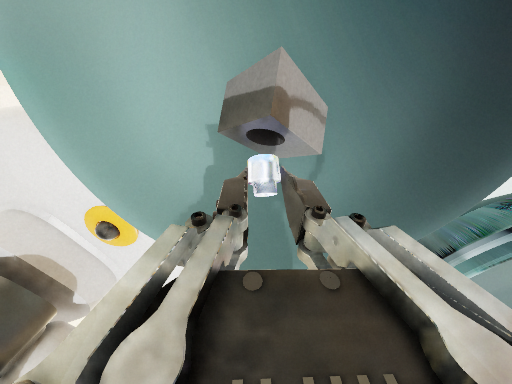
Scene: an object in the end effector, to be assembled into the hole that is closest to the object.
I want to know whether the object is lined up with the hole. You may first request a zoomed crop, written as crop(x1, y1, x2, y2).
crop(200, 110, 320, 230)
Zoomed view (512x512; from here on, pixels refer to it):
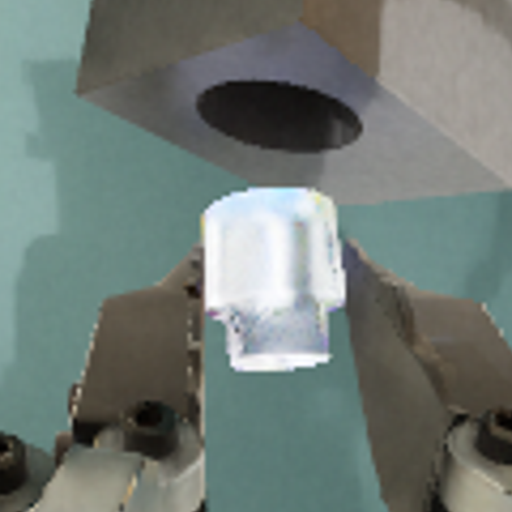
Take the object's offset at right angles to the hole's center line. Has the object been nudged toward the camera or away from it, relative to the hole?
Away from it
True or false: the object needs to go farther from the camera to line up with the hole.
False
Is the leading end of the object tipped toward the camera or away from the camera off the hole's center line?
away
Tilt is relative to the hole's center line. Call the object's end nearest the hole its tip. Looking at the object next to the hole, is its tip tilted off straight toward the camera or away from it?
Its tip is tilted off away from the camera.
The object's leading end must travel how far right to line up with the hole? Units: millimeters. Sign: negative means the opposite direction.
-0.6
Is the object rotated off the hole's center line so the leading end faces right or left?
left
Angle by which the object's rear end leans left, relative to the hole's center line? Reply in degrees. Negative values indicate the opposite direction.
-13
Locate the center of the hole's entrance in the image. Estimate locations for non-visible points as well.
(278, 119)
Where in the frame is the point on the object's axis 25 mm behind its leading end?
(279, 354)
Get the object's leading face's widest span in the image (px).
131 px
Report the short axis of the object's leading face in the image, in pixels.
49 px
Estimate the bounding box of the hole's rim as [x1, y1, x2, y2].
[196, 79, 362, 152]
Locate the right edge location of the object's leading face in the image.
(332, 205)
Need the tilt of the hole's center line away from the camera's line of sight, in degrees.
67 deg
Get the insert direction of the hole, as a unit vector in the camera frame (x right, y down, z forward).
[0.16, -0.98, 0.09]
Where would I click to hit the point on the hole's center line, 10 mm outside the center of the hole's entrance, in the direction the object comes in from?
(268, 178)
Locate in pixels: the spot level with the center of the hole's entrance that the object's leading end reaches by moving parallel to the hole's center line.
(281, 127)
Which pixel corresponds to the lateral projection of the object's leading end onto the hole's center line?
(264, 202)
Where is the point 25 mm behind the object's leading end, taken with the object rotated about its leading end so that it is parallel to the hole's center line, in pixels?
(243, 355)
